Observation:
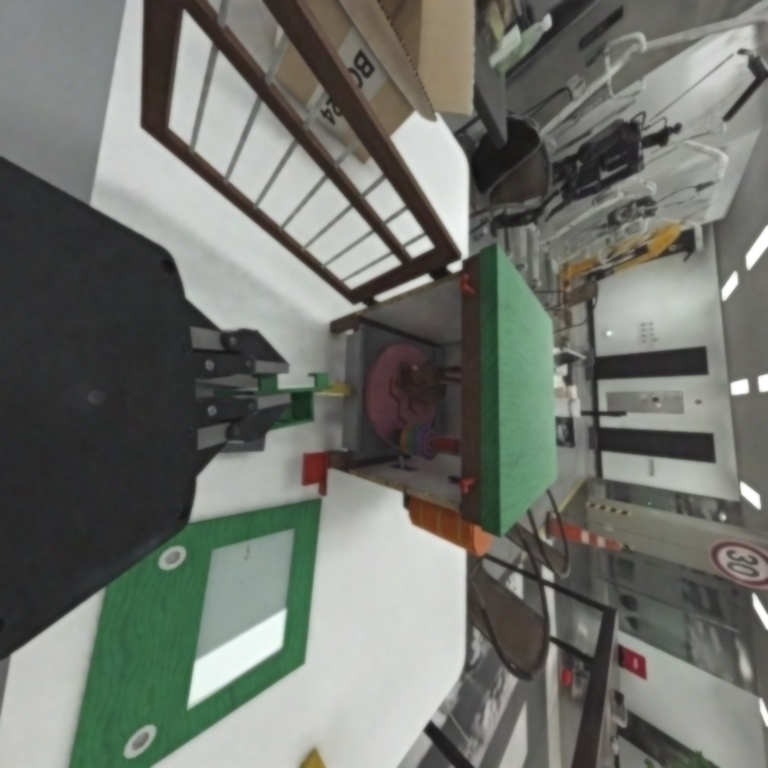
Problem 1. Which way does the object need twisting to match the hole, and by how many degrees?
Clockwise, 11°
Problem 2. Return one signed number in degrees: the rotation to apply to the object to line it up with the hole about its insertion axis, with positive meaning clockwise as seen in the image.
11
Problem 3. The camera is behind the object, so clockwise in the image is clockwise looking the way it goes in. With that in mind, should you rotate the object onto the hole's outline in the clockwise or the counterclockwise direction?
Rotate it in the clockwise direction.
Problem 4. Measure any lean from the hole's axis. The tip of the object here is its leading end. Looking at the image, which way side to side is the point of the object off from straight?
Left
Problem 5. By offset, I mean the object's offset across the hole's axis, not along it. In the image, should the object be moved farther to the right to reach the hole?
No
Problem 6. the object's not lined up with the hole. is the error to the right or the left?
to the right
